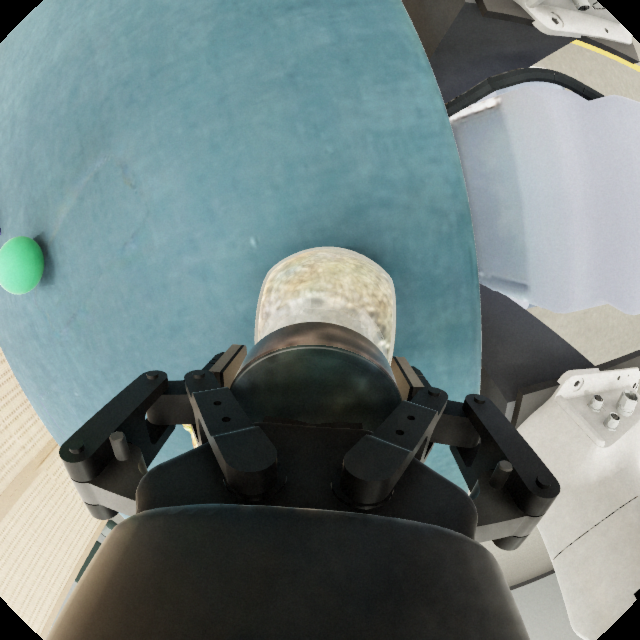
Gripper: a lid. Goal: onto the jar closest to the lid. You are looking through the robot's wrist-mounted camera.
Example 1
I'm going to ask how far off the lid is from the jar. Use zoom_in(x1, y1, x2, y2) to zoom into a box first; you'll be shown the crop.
zoom_in(200, 250, 430, 480)
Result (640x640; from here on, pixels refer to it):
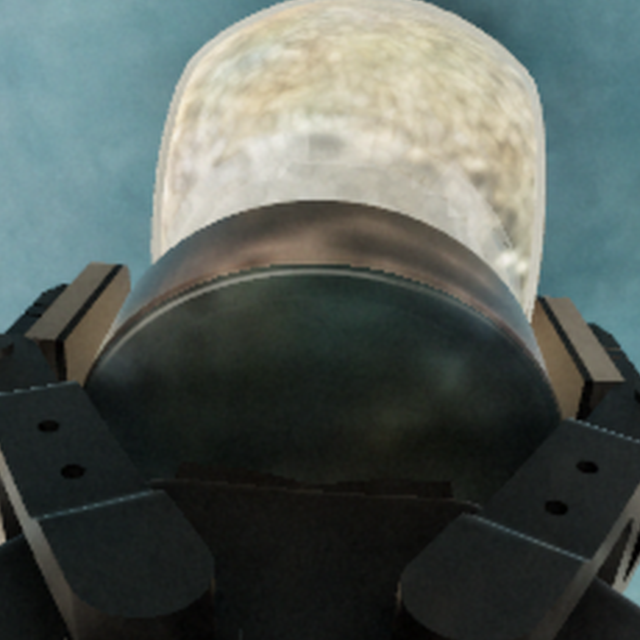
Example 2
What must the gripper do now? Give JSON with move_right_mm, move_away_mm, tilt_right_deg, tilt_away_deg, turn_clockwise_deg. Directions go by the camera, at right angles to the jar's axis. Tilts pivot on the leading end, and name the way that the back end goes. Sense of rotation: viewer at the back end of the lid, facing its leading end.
{"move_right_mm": -0.3, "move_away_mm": -1.4, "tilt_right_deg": -3, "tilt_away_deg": 4, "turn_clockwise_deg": 0}
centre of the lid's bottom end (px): (322, 405)
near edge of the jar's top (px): (354, 195)
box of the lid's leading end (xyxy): [106, 199, 541, 558]
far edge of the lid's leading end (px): (296, 557)
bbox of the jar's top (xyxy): [135, 193, 522, 513]
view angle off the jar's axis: 36.2°
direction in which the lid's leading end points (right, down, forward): [0.02, -0.33, 0.94]
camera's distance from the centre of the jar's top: 12.6 cm
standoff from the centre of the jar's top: 5.7 mm
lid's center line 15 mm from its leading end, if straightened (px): (310, 472)
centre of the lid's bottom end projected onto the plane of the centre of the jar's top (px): (325, 382)
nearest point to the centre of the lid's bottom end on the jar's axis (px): (321, 397)
